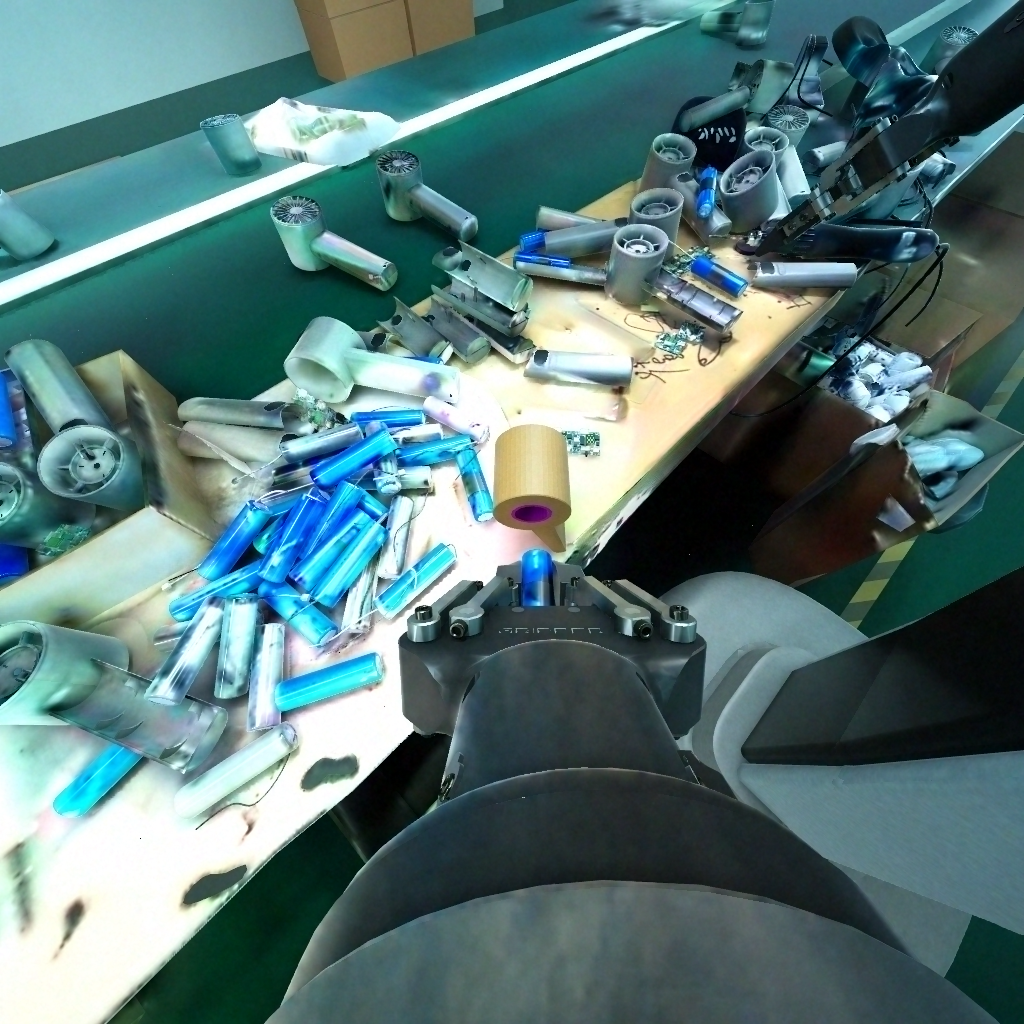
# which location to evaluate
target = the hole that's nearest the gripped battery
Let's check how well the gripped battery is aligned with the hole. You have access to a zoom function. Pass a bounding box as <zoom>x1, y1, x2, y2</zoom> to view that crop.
<zoom>420, 490, 600, 670</zoom>
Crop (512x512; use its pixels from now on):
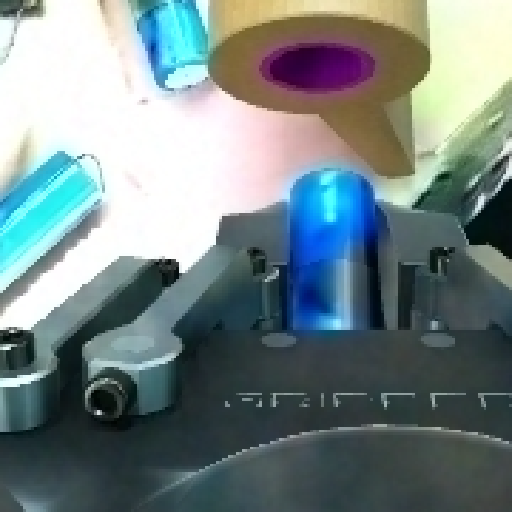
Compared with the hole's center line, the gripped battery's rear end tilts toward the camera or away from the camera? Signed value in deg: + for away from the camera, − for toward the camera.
-15
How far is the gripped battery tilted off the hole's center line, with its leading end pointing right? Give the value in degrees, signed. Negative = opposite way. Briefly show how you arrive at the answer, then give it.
Leading end at (331, 191)
20 mm back along its center line: (333, 274)
If it were straight, that would be at (333, 285)
The difference has a component of 0.4 px right
At about 5.02 px/mm, that's 0.4 / 5.02 = 0.1 mm
Its rear end leans asin(0.1 / 20) = 0° that way
Answer: 0
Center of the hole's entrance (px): (318, 69)
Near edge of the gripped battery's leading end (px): (331, 165)
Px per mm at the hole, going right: 4.6
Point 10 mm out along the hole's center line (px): (318, 111)
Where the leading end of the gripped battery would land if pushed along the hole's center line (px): (329, 75)
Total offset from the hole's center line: 4.0 mm
